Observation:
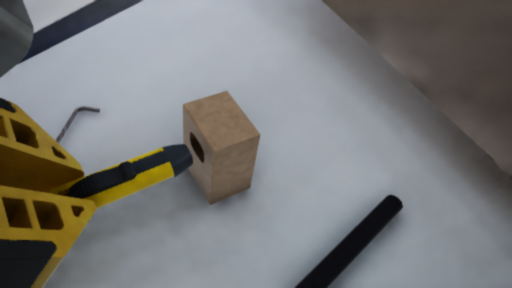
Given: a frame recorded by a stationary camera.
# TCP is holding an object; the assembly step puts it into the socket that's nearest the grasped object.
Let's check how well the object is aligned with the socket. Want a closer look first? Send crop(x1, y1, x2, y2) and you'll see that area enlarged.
crop(80, 90, 260, 270)
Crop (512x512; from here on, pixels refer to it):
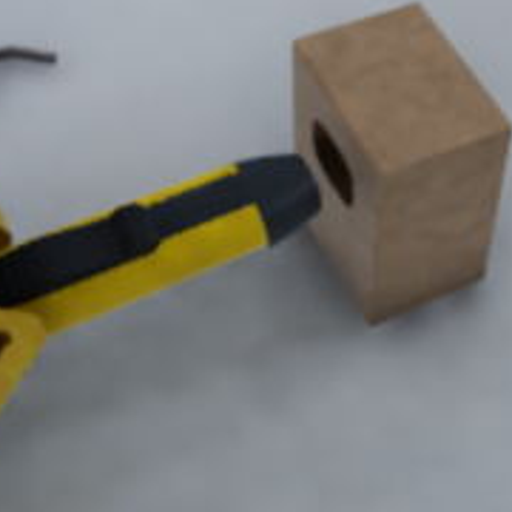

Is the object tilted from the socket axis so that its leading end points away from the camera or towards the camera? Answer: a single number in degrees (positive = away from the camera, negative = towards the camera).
-5

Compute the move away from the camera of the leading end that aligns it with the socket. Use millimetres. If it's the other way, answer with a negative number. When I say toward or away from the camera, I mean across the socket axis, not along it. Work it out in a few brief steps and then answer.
Leading end at [311, 181], socket at [332, 163]
Gap along the axis ≈ 6.7 mm
Pushed straight in, it lands at [350, 167]
Its miss has a component of 15.1 px towards the camera
Scale that way ≈ 1.79 px/mm
Offset = 15.1 / 1.79 = 8.4 mm
Answer: 8.4

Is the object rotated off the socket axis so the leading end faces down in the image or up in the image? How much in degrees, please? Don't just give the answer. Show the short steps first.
Leading end at [311, 181]
30 mm back along its center line: [126, 255]
If it were straight, that would be at [125, 248]
The difference has a component of 6.7 px down in the image
At about 6.71 px/mm, that's 6.7 / 6.71 = 1.0 mm
Its back end leans asin(1.0 / 30) = 2° that way, so its leading end points up in the image
Answer: up, 2°

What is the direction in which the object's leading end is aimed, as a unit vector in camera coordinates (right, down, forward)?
[0.87, -0.36, 0.33]

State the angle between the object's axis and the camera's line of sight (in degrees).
80°
